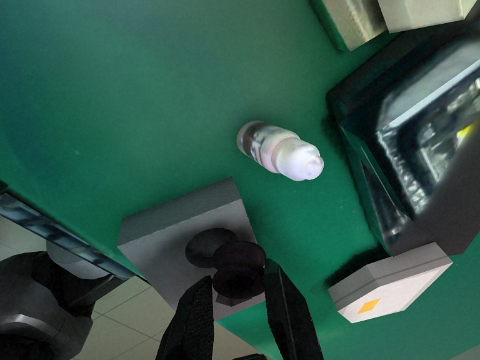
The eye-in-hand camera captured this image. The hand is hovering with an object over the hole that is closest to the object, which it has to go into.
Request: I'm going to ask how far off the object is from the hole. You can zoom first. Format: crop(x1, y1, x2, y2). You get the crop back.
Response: crop(180, 150, 350, 320)
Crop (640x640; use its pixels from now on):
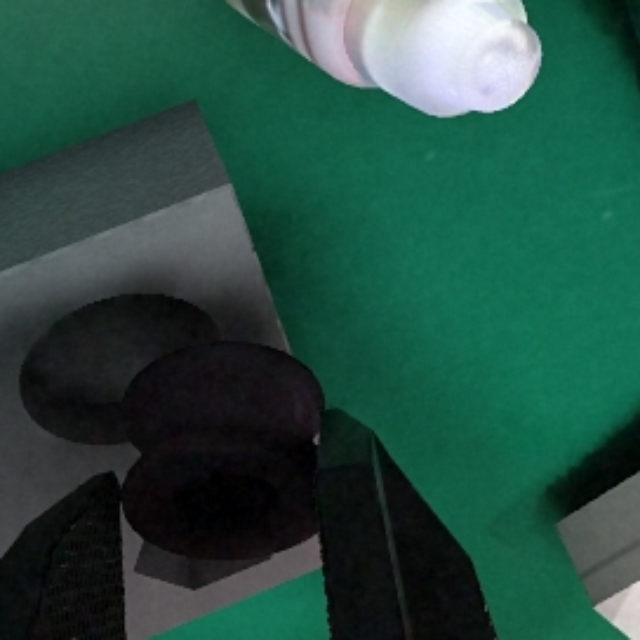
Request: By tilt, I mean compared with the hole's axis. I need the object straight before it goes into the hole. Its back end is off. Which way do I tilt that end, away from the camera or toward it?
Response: Toward the camera.
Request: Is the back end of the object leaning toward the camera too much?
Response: No
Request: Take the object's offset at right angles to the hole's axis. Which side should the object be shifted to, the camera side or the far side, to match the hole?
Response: The far side, 1.5 mm.
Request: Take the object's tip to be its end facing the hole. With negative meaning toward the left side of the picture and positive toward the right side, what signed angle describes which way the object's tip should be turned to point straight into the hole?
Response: -12°
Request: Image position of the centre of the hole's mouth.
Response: (125, 373)
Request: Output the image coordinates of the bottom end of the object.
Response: (223, 409)
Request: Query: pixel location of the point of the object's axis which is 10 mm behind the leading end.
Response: (226, 464)
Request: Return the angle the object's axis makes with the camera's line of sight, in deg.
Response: 54 deg
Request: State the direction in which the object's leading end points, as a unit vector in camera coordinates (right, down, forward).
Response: [-0.05, -0.60, 0.80]
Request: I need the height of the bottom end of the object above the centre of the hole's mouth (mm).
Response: 14.4 mm
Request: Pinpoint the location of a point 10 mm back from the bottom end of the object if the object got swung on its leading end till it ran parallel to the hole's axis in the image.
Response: (239, 460)
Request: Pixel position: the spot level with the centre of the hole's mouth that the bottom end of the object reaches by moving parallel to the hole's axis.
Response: (203, 344)
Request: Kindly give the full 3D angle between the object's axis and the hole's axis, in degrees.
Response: 12 deg
